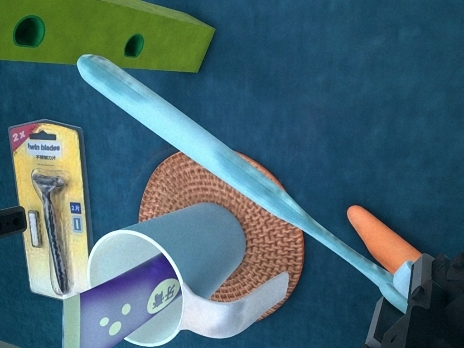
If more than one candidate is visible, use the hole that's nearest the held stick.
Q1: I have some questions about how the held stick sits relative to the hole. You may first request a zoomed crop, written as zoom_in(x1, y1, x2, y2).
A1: zoom_in(0, 0, 190, 190)
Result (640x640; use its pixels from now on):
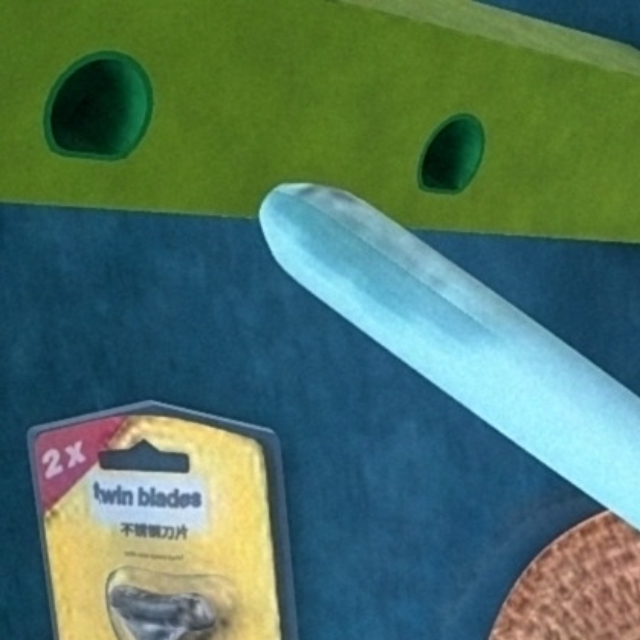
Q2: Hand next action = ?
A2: Tilt the held stick's back end 3 deg toward the top of the picture and 10 deg toward the viewer, pivoting on its leading end. Move the held stick 2.5 mm toward the bottom of the picture and 4.1 mm toward the viewer. Then guide it straight in.
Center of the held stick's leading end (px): (277, 204)
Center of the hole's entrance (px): (99, 112)
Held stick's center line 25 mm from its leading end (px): (420, 308)
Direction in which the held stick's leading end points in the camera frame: [-0.80, -0.58, 0.13]
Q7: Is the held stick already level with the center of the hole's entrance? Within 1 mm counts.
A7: No
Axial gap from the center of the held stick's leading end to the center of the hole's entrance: 29.7 mm
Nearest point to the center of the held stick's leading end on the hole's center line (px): (249, 208)
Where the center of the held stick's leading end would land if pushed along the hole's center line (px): (129, 110)
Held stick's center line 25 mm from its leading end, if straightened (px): (411, 290)
